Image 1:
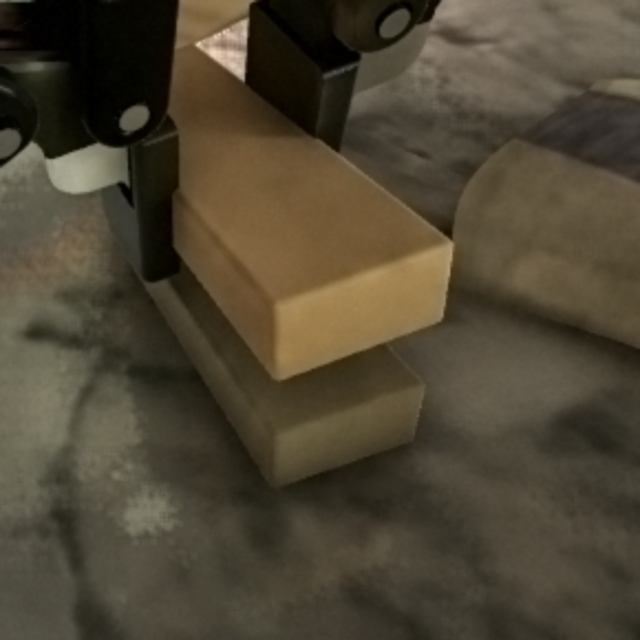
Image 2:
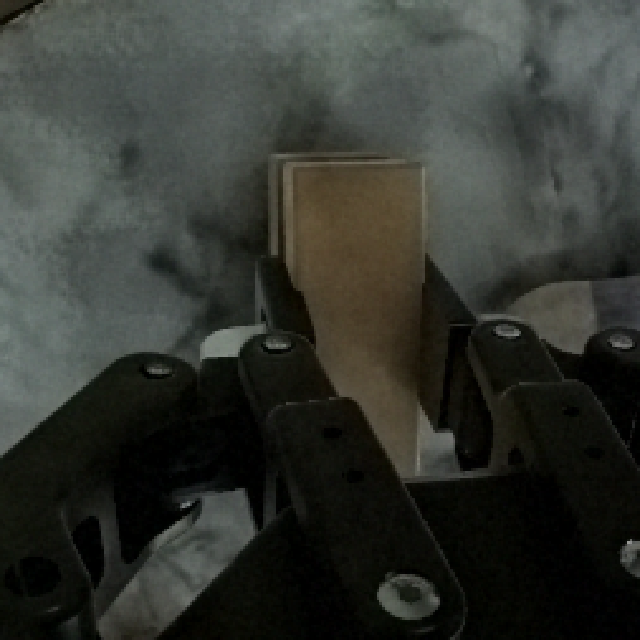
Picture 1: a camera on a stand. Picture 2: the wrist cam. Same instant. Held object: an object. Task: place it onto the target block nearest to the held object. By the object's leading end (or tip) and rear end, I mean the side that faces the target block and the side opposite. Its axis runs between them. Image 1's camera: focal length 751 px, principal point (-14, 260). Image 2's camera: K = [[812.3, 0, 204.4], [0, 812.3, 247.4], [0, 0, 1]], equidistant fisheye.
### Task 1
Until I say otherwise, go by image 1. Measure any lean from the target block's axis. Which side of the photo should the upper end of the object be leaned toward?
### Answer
The right.

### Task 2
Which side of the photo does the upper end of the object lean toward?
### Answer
The left.
